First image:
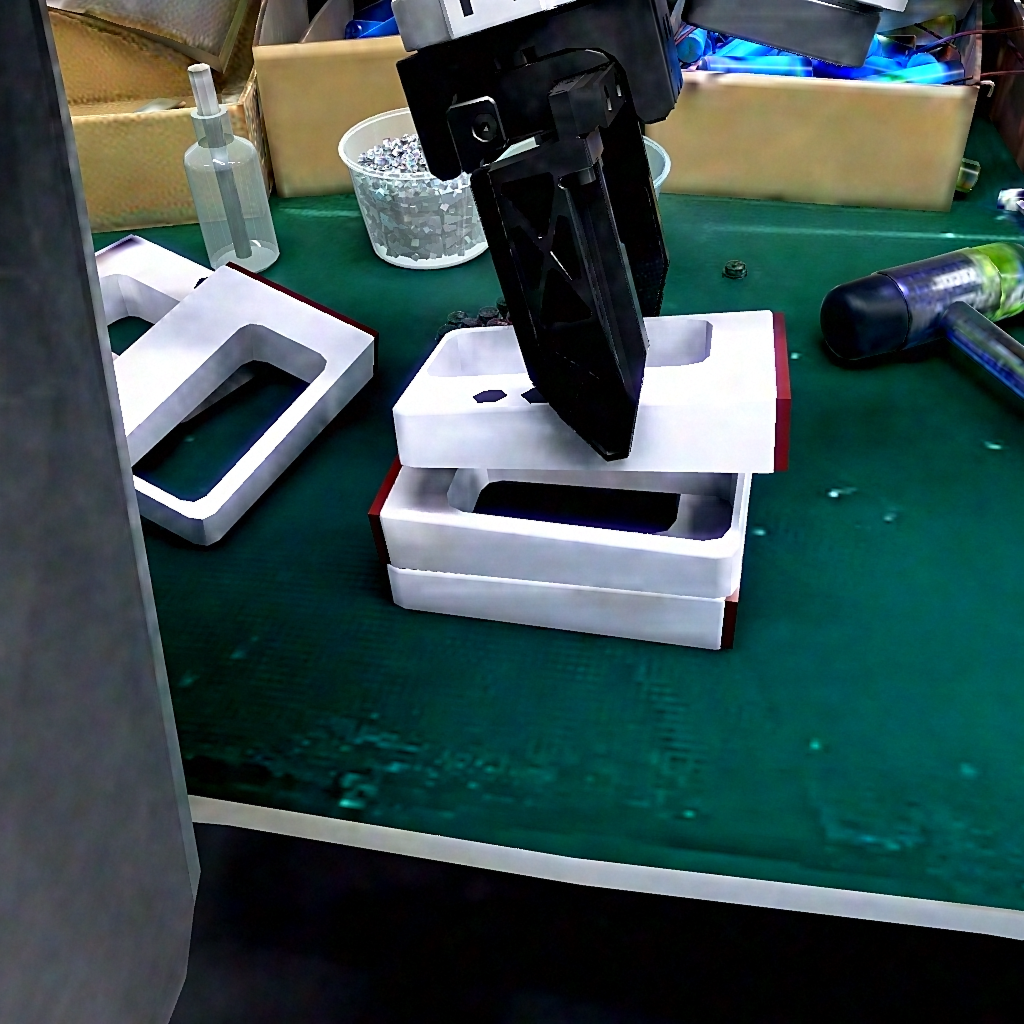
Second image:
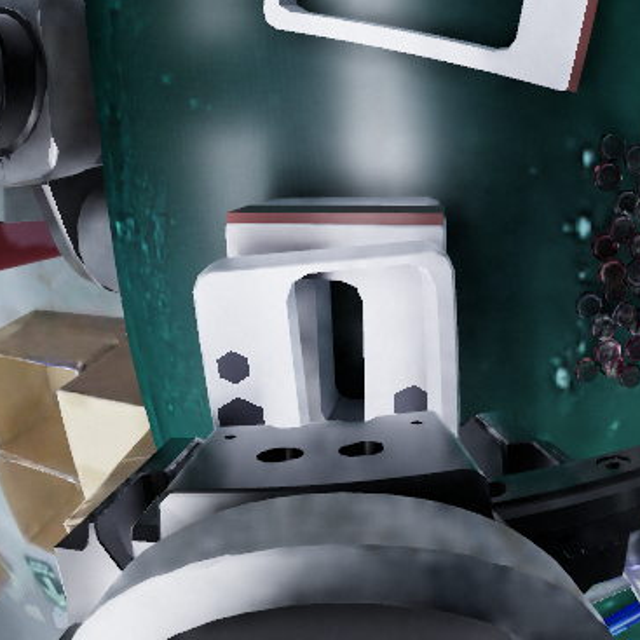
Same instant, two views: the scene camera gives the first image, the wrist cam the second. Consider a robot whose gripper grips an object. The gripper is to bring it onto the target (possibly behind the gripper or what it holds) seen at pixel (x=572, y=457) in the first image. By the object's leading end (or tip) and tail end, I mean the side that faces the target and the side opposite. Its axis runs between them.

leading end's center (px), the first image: [598, 418]
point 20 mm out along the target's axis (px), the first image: [570, 401]
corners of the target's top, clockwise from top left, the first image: [437, 375], [758, 405], [738, 559], [369, 513]
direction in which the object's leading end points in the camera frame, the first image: [0.07, 0.88, 0.47]
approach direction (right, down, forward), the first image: [0.06, 0.74, 0.67]
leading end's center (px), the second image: [337, 415]
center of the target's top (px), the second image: [334, 374]
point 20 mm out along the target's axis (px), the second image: [318, 406]
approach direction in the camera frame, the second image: [0.24, -0.20, 0.95]
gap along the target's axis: 12 mm
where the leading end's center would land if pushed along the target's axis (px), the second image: [346, 395]
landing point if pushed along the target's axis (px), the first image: [598, 452]
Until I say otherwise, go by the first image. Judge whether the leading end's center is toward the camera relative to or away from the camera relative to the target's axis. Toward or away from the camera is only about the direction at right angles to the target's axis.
away
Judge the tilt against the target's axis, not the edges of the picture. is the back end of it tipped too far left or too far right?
left
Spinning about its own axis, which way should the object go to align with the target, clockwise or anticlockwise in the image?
It should go clockwise.
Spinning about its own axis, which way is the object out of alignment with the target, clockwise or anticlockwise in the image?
It's out anticlockwise.
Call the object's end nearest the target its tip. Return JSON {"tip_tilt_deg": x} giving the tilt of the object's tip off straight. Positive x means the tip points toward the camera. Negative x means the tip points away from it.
{"tip_tilt_deg": 14}
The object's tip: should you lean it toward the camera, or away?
away
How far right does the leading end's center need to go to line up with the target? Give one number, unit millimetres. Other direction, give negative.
-8
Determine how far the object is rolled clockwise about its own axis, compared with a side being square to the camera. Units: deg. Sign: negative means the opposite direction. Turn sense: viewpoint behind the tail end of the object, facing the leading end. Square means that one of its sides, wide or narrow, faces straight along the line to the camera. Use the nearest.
8
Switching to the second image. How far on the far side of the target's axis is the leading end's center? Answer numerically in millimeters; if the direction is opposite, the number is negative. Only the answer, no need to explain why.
5
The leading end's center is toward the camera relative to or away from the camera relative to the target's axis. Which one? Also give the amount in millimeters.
5 mm away
